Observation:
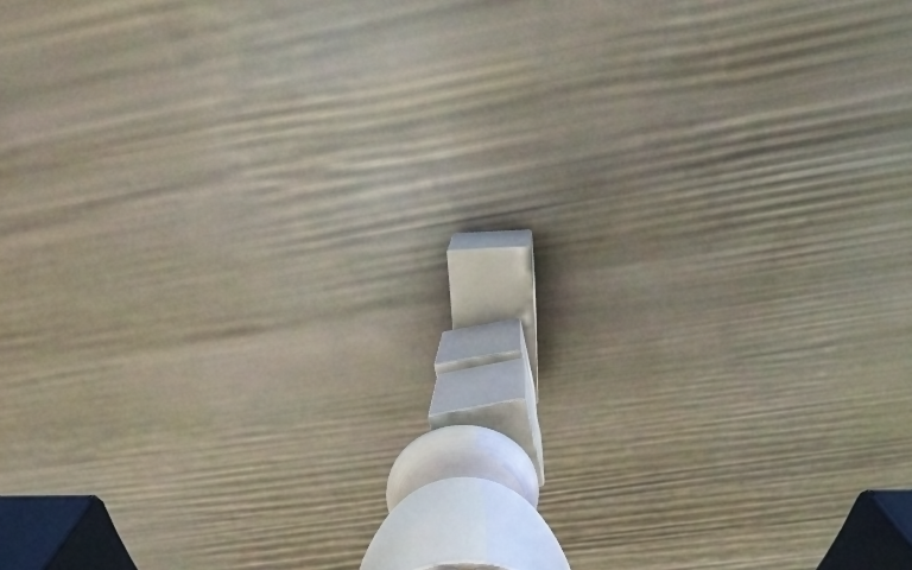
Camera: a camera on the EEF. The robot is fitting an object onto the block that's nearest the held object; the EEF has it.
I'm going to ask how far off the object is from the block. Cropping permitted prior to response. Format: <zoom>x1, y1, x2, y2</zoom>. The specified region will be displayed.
<zoom>350, 280, 640, 570</zoom>
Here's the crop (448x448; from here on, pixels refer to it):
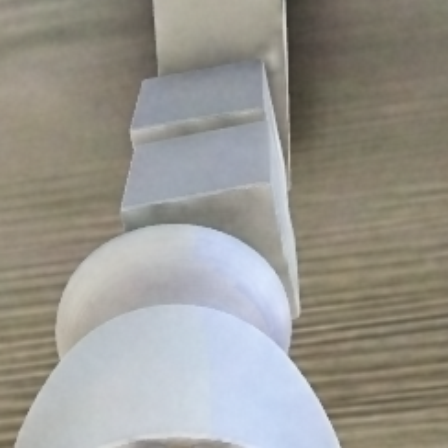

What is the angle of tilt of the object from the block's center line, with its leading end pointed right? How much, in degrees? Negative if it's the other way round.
-4

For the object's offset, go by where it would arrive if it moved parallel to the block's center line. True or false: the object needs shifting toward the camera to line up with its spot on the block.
True

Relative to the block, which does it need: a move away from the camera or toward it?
toward

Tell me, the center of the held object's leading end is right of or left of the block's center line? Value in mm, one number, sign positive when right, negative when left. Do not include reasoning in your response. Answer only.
-6.0

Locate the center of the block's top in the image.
(210, 267)

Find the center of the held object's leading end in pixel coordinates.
(173, 325)

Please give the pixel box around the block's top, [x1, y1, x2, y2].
[116, 183, 302, 346]

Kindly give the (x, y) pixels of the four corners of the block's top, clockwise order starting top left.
(116, 212), (271, 183), (302, 321), (153, 346)

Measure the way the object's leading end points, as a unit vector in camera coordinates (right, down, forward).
[0.00, -0.31, 0.95]

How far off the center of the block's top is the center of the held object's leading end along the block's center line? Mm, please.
15.7 mm

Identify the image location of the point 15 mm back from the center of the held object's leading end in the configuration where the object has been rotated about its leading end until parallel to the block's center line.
(168, 380)

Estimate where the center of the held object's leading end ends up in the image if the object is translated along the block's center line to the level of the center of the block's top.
(178, 277)
